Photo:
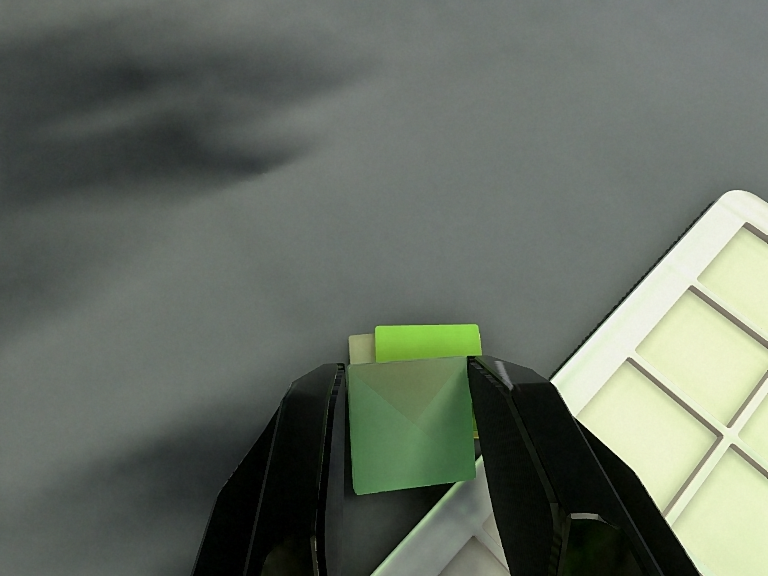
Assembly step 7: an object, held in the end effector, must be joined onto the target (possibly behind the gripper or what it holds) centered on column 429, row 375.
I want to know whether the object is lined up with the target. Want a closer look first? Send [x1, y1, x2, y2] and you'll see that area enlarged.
[250, 146, 680, 576]
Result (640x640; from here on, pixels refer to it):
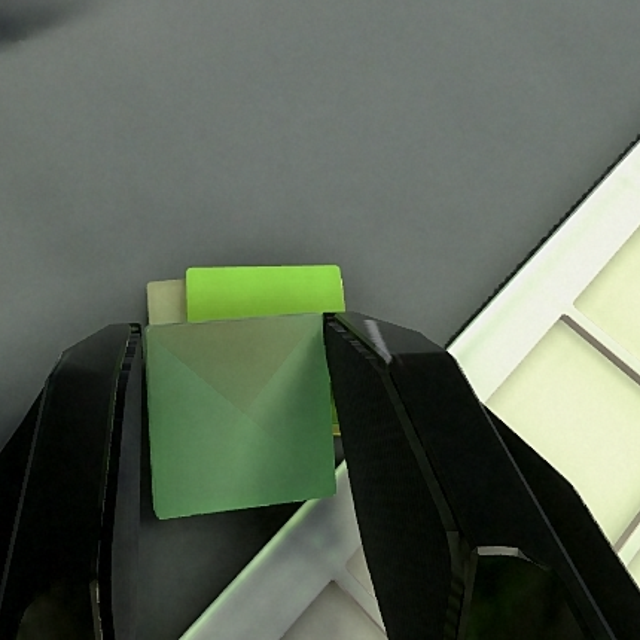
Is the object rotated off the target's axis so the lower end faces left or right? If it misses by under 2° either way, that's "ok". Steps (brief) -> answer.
Lower end at (238, 408)
10 mm back along its center line: (256, 424)
If it were straight, that would be at (242, 395)
The difference has a component of 14.3 px right
At about 7.43 px/mm, that's 14.3 / 7.43 = 1.9 mm
Its tail end leans asin(1.9 / 10) = 11° that way, so its lower end points left
Final answer: Left
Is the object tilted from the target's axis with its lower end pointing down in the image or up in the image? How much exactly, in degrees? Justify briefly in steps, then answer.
Lower end at (238, 408)
10 mm back along its center line: (256, 424)
If it were straight, that would be at (242, 395)
The difference has a component of 27.7 px down in the image
At about 7.59 px/mm, that's 27.7 / 7.59 = 3.6 mm
Its tail end leans asin(3.6 / 10) = 21° that way, so its lower end points up in the image
Final answer: Up, 21°
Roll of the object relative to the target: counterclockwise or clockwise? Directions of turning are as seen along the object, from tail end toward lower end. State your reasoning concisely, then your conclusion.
Across its lower end, its midline runs from (232, 318) to (243, 500)
Matched to the target, that would run from (239, 317) to (236, 501)
So it's rolled about 4° counterclockwise
Final answer: Counterclockwise
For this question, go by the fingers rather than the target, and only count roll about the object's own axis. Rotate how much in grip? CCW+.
-3°
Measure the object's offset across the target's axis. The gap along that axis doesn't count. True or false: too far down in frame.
True
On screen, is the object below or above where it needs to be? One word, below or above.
below
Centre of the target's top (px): (267, 341)
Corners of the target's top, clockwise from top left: (185, 266), (340, 263), (357, 423), (187, 427)
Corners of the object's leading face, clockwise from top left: (143, 325), (318, 311), (329, 489), (153, 512)
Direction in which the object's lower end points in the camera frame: [-0.20, 0.05, 0.98]
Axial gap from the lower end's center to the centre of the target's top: 8.8 mm
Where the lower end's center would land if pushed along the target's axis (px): (235, 419)
